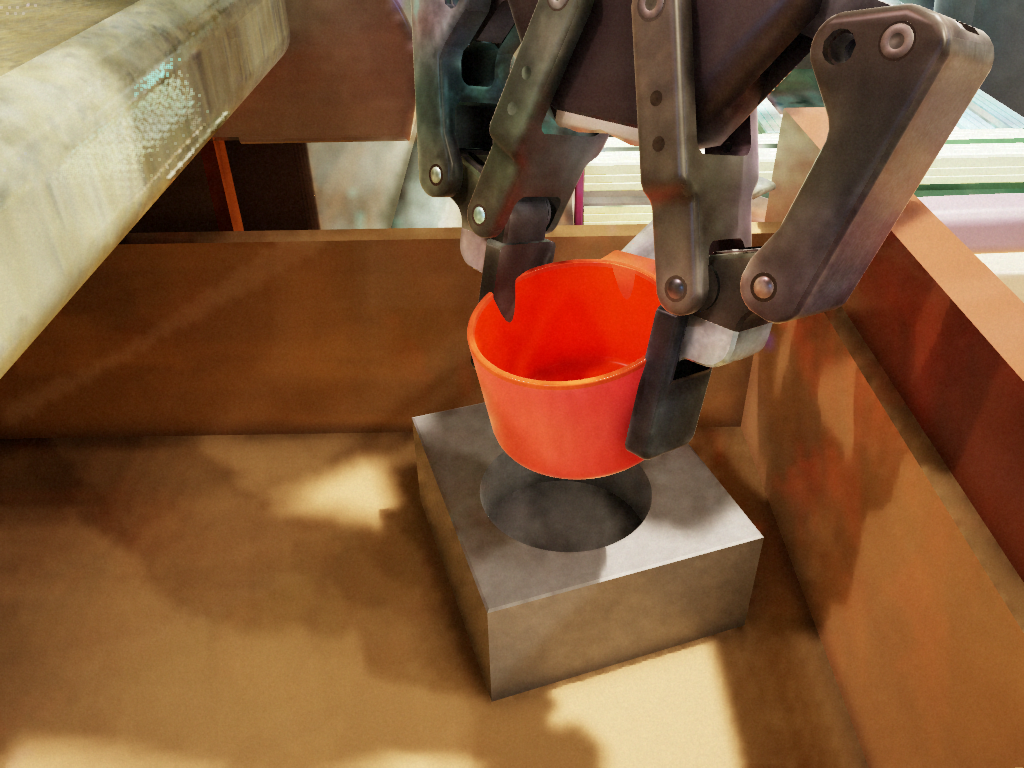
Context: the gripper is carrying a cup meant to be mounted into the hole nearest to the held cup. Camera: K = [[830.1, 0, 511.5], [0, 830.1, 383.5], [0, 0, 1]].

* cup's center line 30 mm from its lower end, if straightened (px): (589, 325)
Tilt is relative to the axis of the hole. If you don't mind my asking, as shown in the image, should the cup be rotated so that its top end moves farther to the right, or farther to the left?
Its top end should move 7.7° farther to the right.
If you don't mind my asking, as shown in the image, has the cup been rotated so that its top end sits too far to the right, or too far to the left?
Its top end sits 7.7° too far to the left.
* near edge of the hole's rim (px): (562, 552)
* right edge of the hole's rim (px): (651, 492)
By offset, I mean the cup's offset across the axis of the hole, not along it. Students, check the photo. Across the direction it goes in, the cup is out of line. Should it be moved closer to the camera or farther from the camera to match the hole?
Farther
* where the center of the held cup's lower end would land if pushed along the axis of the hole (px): (580, 525)
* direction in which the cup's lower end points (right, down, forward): [0.16, 0.75, 0.64]
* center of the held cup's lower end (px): (585, 418)
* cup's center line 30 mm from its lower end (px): (573, 332)
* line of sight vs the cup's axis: 47.3°
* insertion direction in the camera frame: [0.02, 0.82, 0.57]
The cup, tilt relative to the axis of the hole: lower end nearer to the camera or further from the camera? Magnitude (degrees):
further, 5.7°
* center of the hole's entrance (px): (565, 488)
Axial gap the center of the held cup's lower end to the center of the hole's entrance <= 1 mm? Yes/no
no
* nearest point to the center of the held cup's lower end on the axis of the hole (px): (568, 384)
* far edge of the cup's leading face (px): (585, 363)
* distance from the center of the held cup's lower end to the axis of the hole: 17 mm
